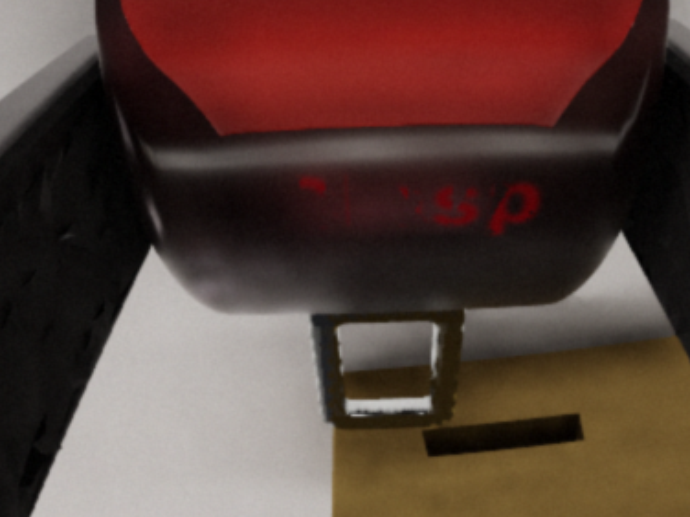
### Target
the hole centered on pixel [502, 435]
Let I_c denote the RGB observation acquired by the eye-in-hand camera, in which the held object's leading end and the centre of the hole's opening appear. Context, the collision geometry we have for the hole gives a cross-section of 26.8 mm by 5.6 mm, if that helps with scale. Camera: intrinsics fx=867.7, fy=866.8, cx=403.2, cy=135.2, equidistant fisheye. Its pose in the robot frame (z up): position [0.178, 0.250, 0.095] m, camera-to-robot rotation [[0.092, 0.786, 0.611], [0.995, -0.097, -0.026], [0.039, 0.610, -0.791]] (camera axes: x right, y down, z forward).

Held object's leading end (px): (388, 422)
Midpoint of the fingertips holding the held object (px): (383, 130)
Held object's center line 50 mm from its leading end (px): (384, 198)
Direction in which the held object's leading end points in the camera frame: [-0.01, 0.75, 0.66]
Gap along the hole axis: 10.7 mm
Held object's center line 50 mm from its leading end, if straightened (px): (342, 181)
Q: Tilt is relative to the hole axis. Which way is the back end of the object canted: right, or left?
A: It's canted right.
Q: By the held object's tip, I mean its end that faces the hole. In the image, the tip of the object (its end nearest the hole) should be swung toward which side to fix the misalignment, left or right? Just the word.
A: right
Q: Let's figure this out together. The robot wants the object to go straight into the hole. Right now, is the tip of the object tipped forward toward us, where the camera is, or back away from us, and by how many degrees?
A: Back away from us, 4 degrees.
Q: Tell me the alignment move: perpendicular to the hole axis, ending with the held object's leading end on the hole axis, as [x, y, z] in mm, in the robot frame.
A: [0.0, 18.1, -2.2]
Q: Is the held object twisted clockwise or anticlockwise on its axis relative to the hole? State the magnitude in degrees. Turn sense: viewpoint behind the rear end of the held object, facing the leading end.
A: 0°
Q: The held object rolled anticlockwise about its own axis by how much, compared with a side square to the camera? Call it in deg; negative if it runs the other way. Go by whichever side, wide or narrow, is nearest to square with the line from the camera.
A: 1
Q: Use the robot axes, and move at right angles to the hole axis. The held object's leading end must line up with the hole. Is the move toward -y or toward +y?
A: +y
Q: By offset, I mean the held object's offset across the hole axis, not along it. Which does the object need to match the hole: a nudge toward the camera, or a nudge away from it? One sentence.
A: It needs a nudge away from the camera.
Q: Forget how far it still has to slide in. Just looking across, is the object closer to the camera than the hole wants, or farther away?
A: closer
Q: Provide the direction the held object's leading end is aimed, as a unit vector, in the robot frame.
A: [0.99, -0.09, -0.06]
